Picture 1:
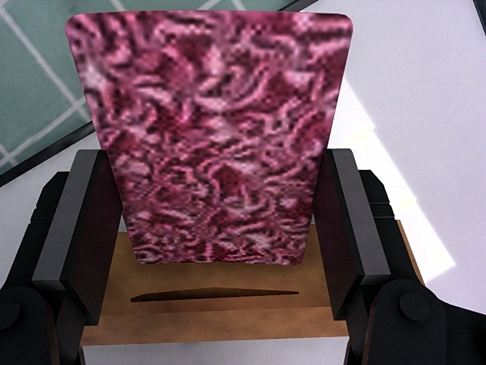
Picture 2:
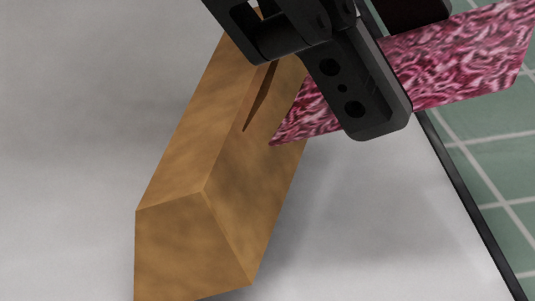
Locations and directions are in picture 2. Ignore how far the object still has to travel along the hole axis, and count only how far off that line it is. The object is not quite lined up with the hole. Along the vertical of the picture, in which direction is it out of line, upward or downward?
Downward

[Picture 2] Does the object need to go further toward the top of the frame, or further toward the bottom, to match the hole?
Further toward the top

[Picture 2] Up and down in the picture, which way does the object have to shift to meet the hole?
Up

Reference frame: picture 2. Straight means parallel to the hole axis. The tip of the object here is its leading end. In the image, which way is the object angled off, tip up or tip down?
Tip up

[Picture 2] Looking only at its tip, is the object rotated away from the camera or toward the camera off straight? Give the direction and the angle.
Away from the camera, 4°

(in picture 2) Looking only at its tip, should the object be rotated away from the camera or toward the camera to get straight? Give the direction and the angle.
Toward the camera, 4°

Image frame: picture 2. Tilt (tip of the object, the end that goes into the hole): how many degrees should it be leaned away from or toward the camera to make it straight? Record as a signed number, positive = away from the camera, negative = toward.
-4°
